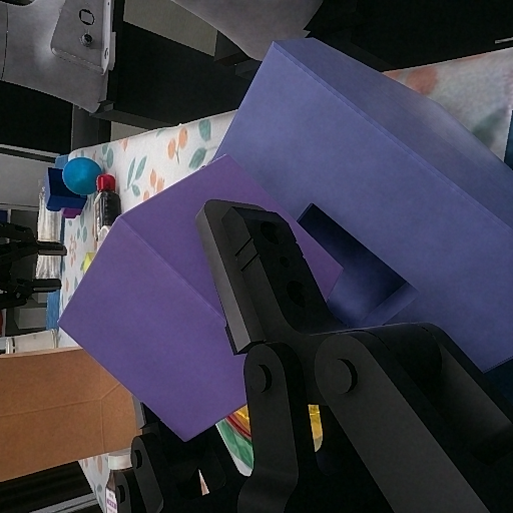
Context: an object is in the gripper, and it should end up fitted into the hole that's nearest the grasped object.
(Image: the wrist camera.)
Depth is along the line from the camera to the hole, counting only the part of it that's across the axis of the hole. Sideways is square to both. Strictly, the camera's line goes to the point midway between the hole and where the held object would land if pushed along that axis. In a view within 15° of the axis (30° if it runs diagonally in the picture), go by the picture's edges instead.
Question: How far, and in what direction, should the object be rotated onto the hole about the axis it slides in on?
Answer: 6 degrees counterclockwise
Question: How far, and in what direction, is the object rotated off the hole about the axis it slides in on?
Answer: 6 degrees clockwise
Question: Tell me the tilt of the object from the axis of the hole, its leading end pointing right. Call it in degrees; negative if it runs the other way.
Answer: -1
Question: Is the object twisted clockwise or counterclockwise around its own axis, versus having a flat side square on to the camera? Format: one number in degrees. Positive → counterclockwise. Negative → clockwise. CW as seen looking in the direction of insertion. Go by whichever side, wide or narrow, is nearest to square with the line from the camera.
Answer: 0
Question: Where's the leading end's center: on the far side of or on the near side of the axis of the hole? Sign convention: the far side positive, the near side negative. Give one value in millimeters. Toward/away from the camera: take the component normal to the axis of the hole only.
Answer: -8.5
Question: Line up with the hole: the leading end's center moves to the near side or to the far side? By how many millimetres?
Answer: far side, 8.5 mm
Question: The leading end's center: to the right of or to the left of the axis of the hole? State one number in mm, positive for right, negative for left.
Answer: -31.5
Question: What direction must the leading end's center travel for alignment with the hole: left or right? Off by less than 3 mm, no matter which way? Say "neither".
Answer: right
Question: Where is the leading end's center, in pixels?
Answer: [243, 257]
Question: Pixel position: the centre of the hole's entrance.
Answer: [324, 289]
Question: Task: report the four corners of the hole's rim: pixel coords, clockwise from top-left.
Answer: [311, 201], [424, 294], [336, 361], [245, 285]
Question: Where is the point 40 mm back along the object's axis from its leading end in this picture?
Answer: [176, 326]
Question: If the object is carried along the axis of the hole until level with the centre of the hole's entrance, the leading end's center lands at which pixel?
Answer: [273, 227]
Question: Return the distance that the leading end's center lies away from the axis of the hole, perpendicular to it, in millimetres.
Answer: 32.6 mm
